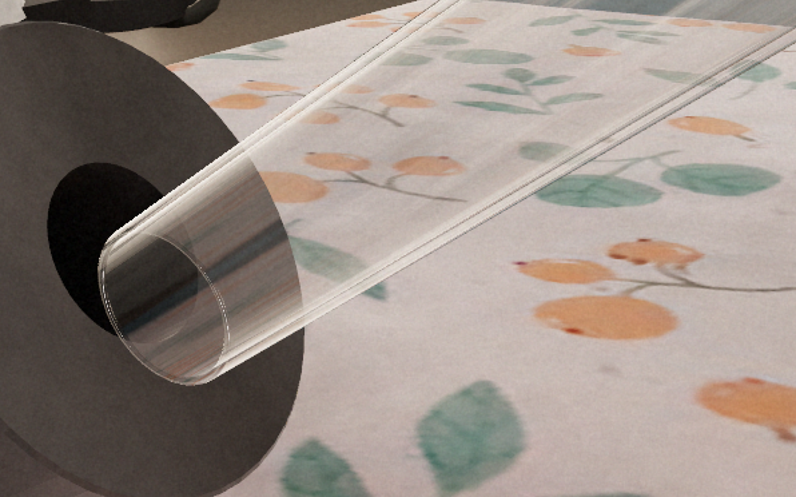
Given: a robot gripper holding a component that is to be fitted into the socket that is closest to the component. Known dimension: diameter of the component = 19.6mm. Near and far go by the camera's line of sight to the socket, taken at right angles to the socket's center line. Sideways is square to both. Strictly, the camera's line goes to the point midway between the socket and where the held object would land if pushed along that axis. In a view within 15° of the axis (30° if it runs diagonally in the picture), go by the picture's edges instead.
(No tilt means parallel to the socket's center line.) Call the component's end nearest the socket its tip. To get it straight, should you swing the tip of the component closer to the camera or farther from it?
farther
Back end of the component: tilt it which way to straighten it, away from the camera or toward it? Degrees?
Toward the camera, 5°
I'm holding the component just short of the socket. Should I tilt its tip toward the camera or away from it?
Away from the camera.
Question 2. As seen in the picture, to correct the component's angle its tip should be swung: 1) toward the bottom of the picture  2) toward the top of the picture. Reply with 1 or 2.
2
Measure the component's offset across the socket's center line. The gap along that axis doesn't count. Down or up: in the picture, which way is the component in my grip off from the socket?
down
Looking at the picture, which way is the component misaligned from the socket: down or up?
Down
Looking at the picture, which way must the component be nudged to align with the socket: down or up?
Up
